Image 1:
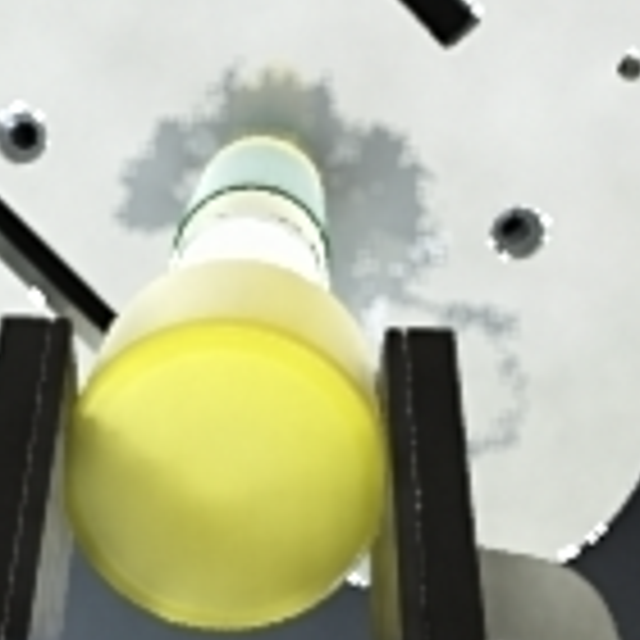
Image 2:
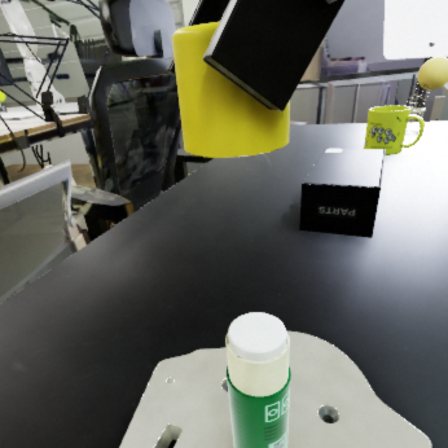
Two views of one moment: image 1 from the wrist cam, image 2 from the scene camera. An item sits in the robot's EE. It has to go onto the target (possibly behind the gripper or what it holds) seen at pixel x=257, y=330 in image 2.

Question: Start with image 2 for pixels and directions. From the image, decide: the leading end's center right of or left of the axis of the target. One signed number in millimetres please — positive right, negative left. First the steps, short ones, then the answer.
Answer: Leading end at (235, 144), target at (257, 330)
Gap along the axis ≈ 76.1 mm
Pushed straight on, it lands at (245, 332)
Its miss has a component of 11.5 px left
Scale that way ≈ 2.39 px/mm
Offset = 11.5 / 2.39 = 4.8 mm
Answer: -4.8

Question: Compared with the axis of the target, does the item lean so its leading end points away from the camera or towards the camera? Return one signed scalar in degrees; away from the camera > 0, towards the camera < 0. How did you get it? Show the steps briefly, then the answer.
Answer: If it were straight, the item would be seen about 78° from end-on
It's seen about 78° from end-on
Its back end leans 78 - 78 = 0°
Answer: 0

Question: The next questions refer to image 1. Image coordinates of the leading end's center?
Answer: (235, 391)

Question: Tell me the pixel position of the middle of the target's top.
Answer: (246, 291)

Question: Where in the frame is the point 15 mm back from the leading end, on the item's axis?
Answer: (229, 434)

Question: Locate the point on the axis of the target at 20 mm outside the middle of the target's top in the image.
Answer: (242, 319)

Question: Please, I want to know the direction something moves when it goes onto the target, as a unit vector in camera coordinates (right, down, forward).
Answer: [0.03, -0.23, 0.97]

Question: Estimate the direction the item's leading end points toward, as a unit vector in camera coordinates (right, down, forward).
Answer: [0.03, -0.24, 0.97]

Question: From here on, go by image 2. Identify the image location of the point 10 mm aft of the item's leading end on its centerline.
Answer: (234, 108)

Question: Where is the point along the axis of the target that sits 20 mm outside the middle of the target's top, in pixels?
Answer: (255, 291)

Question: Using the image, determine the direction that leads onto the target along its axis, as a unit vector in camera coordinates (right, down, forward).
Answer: [0.09, 0.85, 0.52]

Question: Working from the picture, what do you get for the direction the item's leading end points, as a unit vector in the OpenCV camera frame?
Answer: [0.08, 0.85, 0.52]

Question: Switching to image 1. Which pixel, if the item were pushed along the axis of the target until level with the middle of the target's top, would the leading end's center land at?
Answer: (252, 263)

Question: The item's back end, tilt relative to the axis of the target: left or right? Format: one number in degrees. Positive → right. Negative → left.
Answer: 0
